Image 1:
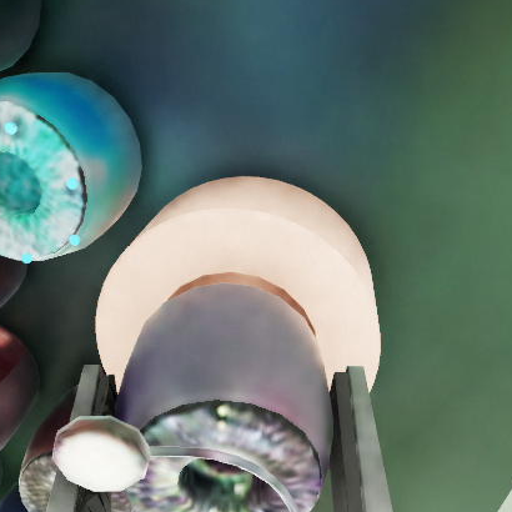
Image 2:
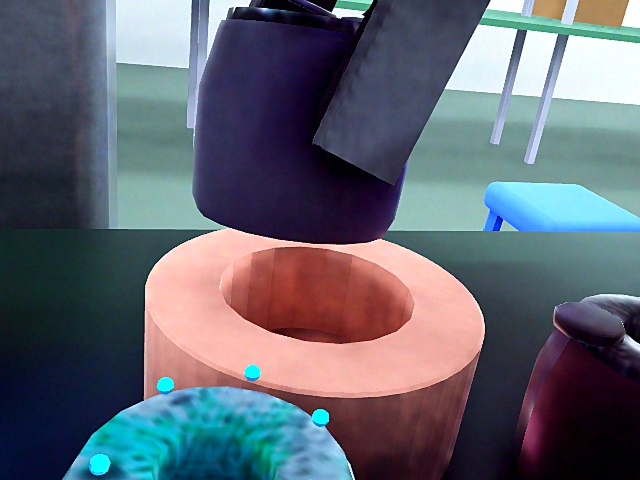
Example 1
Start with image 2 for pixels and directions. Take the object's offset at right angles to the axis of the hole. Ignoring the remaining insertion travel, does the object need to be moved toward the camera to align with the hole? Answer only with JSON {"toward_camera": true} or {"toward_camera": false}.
{"toward_camera": false}
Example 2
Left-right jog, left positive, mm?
-8.8 mm
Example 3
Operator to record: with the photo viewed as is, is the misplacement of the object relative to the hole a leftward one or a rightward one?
Leftward
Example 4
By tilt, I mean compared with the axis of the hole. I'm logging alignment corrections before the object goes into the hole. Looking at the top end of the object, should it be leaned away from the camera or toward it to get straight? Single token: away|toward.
toward
